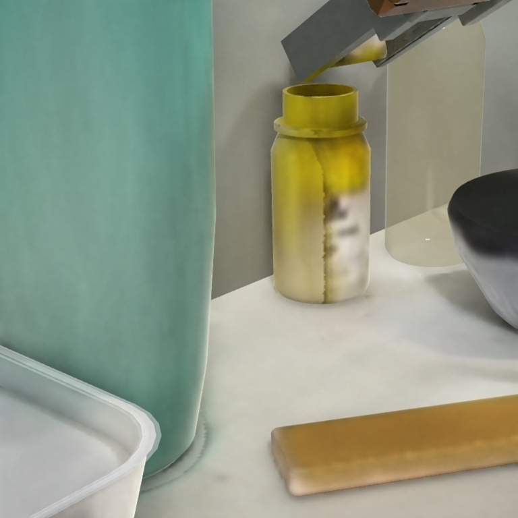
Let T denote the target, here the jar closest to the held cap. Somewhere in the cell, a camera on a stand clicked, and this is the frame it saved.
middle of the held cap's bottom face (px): [342, 64]
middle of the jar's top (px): [320, 90]
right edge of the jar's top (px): [358, 89]
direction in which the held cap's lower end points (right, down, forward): [0.16, 0.97, 0.20]
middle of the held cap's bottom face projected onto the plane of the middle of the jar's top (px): [342, 84]
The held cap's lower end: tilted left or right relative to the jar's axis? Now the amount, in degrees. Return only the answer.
right, 8°
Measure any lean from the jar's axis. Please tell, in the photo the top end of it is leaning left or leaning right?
left
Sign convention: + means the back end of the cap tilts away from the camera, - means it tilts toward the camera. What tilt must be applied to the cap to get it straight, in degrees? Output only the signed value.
-8
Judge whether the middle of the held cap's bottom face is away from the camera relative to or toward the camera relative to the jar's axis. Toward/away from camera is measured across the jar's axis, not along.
away
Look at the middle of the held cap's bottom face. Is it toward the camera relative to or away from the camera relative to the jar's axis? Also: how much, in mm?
away, 8.9 mm
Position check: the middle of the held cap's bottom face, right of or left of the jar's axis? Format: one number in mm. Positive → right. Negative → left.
+7.9
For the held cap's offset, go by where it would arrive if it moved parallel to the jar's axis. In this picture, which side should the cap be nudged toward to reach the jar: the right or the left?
It should be nudged toward the left.
